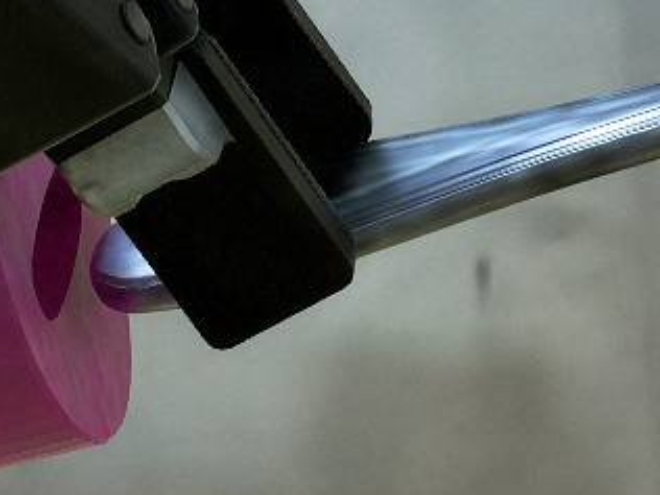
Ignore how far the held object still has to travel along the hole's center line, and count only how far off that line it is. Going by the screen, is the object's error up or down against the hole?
The error is down on the screen.
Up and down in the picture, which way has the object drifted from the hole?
Down
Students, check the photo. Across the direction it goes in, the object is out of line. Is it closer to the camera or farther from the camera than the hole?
Farther
